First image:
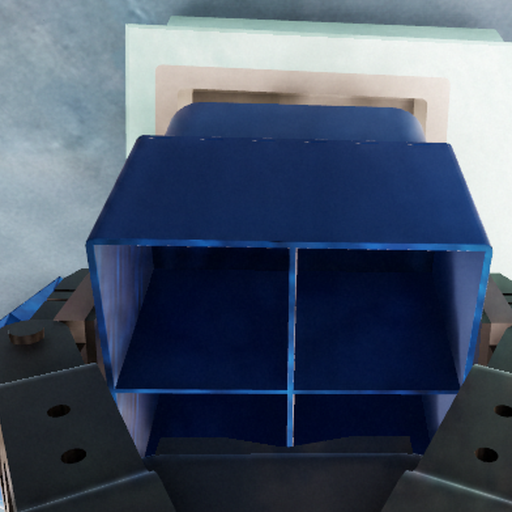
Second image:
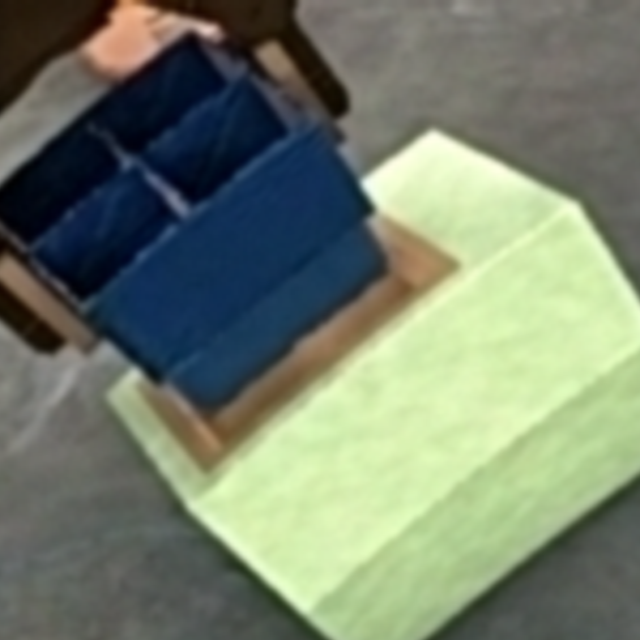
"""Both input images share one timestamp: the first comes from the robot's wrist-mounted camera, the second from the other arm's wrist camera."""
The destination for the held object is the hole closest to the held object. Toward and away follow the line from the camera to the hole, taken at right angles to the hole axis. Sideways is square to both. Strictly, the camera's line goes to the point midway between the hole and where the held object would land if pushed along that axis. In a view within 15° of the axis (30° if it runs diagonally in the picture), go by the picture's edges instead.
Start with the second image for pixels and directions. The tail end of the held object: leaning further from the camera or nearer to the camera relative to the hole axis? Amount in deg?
Nearer, 19.5°
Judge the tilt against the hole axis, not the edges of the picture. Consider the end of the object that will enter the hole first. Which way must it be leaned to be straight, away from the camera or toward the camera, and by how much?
Toward the camera, 19.5°
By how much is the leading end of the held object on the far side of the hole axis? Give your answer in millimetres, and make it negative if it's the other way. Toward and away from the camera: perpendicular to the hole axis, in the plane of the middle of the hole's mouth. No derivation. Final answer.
3
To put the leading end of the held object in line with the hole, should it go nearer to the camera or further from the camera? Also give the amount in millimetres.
Nearer, 3 mm
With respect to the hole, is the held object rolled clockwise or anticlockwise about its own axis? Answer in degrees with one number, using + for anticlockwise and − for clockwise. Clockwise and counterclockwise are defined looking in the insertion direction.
0.8
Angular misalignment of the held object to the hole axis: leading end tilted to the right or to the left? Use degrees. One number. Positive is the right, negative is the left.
-1.5
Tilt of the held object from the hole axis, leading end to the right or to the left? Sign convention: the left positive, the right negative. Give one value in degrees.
1.5
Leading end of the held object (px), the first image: (296, 215)
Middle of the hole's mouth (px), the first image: (299, 216)
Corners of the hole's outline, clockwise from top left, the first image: (177, 87), (427, 98), (412, 334), (176, 328)
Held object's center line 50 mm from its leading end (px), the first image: (291, 355)
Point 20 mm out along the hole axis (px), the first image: (298, 233)
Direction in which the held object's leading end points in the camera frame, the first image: [-0.04, -0.49, 0.87]
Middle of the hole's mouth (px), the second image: (284, 324)
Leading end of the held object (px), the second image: (246, 287)
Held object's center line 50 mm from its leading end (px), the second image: (153, 180)
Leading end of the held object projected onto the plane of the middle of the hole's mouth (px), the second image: (279, 323)
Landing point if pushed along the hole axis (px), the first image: (297, 204)
